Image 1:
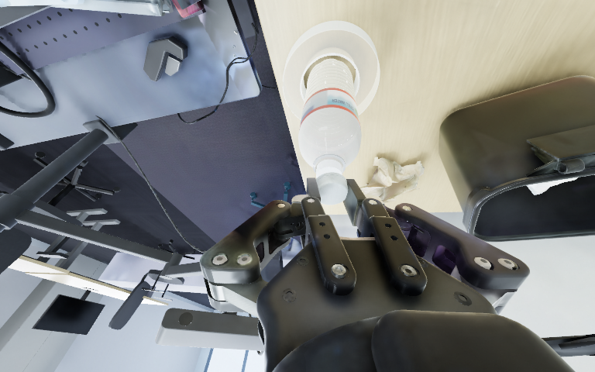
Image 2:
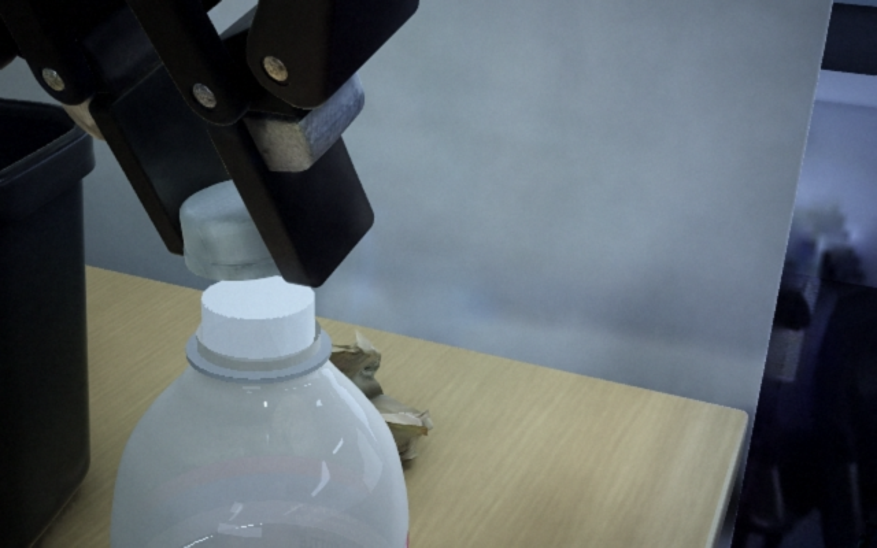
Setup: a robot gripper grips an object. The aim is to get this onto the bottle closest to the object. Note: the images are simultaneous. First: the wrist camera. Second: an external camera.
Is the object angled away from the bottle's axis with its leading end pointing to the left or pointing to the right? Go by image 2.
right

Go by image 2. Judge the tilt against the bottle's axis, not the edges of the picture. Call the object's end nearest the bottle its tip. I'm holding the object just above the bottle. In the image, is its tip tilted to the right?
Yes

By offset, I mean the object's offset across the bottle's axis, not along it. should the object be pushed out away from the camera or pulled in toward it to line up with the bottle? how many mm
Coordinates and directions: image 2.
pulled in toward the camera, 1.8 mm

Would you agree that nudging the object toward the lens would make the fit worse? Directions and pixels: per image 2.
No
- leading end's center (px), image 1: [330, 184]
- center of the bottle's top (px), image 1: [328, 176]
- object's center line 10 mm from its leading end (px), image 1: [331, 193]
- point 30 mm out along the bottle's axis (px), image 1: [328, 204]
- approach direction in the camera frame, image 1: [0.10, -0.76, 0.64]
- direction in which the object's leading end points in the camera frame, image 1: [0.01, -0.70, 0.72]
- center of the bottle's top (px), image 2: [258, 295]
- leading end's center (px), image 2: [258, 251]
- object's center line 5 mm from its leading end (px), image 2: [254, 227]
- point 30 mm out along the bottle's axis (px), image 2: [255, 149]
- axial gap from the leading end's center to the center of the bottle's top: 8.7 mm
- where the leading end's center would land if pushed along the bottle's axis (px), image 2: [259, 291]
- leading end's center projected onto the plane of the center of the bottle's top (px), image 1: [330, 177]
